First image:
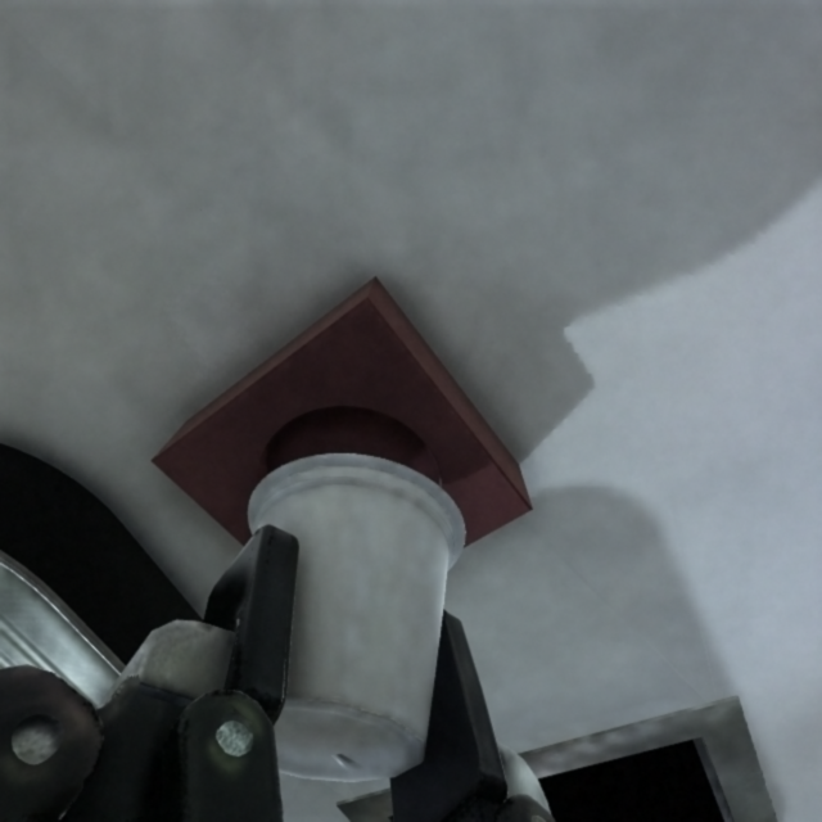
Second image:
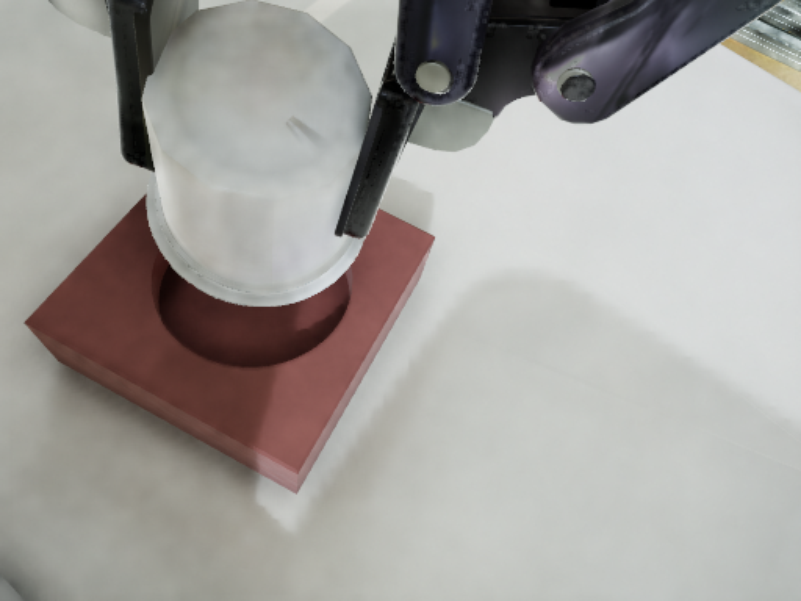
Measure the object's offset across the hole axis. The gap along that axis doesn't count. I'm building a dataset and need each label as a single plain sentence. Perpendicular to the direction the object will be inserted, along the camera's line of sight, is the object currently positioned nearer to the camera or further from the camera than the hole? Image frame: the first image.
It is positioned nearer to the camera.

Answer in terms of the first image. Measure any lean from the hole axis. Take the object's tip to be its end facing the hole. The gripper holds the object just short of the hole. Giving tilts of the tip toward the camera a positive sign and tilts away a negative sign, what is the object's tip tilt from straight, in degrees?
+14°

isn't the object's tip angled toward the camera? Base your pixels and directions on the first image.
yes

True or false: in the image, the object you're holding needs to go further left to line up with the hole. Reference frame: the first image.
True

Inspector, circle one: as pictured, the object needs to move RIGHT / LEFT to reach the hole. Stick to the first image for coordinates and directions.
Left

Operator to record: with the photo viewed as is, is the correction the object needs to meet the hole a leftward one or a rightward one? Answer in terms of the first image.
Leftward
